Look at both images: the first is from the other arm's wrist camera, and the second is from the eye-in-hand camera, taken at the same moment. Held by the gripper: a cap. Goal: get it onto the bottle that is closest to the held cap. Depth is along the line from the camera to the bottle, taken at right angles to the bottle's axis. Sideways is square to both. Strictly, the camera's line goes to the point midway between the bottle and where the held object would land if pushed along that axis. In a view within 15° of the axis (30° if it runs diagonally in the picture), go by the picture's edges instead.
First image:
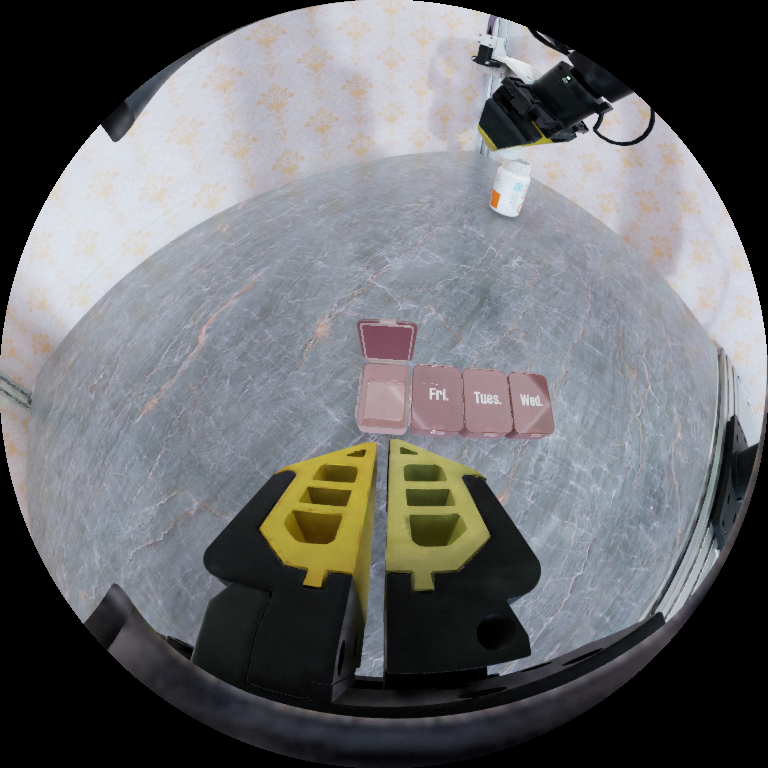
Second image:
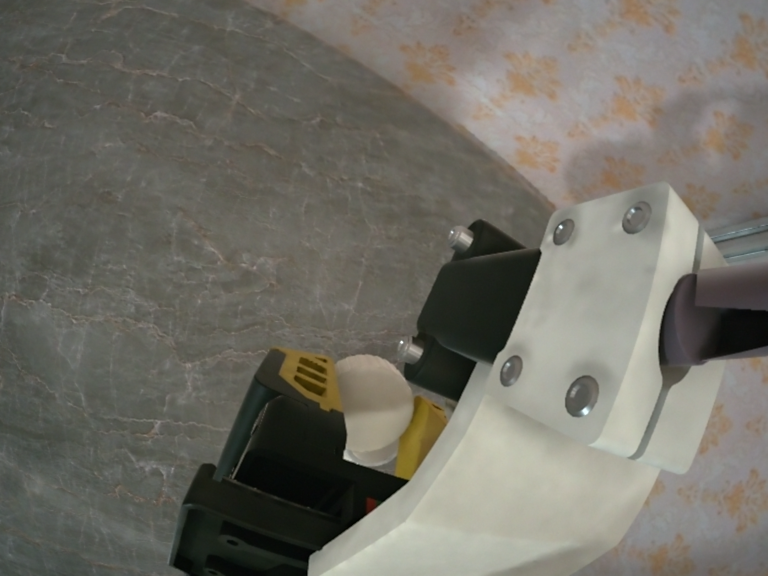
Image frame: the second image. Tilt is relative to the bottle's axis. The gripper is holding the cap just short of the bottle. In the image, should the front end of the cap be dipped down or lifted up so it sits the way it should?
down
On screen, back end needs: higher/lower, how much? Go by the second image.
Higher, 20°
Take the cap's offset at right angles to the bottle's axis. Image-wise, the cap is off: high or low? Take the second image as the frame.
High
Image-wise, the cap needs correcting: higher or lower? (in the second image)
Lower
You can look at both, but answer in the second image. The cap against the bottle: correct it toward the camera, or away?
away
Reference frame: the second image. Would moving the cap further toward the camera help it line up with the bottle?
No
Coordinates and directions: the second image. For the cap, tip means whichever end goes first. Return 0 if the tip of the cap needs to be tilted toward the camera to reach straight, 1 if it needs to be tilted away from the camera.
0
